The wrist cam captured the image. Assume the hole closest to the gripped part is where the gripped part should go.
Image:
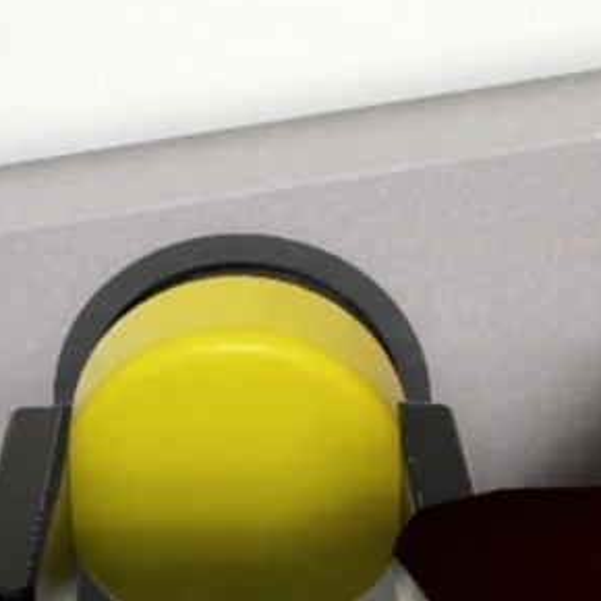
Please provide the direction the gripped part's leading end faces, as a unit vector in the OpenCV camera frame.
[-0.01, -0.34, 0.94]
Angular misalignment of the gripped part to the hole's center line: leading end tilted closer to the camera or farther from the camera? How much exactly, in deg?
Farther, 3.6 degrees
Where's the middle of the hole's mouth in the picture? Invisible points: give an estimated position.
(242, 404)
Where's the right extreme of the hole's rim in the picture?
(400, 415)
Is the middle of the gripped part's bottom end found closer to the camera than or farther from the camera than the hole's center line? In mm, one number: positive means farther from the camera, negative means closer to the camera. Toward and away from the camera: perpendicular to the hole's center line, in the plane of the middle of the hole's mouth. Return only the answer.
-14.1
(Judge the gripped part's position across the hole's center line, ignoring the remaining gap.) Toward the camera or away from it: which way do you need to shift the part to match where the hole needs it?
Away
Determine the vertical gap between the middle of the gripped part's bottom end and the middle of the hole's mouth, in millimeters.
30.4 mm
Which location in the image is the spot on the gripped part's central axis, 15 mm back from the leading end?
(233, 493)
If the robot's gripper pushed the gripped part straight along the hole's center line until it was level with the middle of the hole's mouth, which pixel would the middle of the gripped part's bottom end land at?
(249, 313)
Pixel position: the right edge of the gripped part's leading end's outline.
(407, 443)
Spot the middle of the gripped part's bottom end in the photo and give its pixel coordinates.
(240, 430)
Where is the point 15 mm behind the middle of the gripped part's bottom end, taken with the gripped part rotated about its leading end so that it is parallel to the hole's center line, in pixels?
(234, 500)
